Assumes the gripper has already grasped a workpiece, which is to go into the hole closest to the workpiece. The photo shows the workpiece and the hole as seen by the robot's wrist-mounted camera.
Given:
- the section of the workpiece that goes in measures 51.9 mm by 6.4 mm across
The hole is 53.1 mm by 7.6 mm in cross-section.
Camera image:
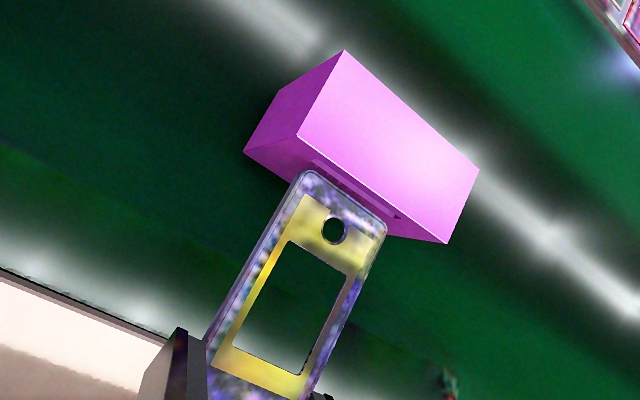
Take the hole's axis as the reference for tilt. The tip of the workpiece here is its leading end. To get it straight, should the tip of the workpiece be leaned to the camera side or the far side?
Lean it 4° to the camera side.

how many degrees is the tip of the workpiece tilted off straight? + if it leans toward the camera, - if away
-4°

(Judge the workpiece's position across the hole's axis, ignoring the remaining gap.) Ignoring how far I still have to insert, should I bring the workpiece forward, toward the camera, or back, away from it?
I should bring it back.

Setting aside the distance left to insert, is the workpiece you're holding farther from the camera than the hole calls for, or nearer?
Nearer

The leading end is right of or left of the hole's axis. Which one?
Left

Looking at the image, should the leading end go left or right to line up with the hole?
Right
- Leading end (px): (348, 196)
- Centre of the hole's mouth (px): (357, 190)
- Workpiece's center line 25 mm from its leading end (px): (323, 245)
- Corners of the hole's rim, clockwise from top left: (310, 160), (317, 158), (402, 219), (392, 218)
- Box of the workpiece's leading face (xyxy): [303, 165, 389, 224]
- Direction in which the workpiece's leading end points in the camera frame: [0.45, -0.85, 0.28]
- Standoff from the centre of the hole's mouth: 5.6 mm
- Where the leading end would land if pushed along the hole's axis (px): (353, 186)
